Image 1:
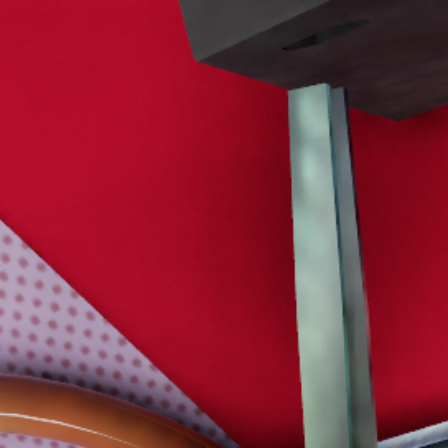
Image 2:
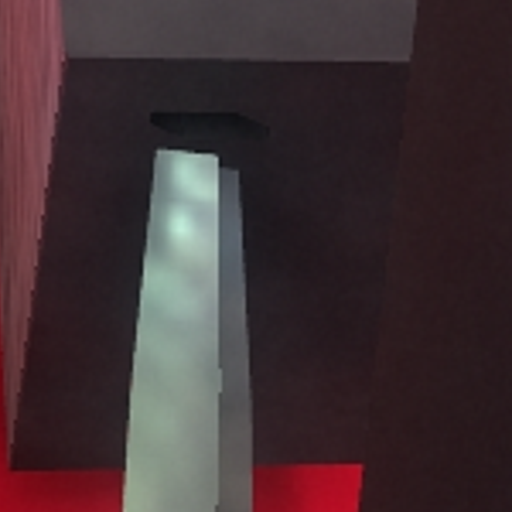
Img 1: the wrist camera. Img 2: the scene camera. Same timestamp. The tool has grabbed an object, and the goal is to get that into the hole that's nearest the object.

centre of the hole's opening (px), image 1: (325, 35)
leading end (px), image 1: (317, 87)
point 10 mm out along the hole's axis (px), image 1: (345, 130)
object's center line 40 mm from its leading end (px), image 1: (340, 433)
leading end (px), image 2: (196, 161)
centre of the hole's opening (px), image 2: (210, 125)
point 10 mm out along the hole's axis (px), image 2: (223, 219)
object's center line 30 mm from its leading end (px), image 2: (189, 450)
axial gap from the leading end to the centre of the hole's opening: 5.0 mm
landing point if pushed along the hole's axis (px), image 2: (190, 114)
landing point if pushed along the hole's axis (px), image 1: (306, 38)
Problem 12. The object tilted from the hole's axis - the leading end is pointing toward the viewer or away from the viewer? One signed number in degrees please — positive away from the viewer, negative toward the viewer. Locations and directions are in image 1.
+2
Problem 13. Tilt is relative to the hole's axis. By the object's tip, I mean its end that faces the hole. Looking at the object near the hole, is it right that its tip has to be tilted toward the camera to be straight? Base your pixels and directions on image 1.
Yes
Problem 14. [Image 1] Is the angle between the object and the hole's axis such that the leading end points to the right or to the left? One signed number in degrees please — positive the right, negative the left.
+9
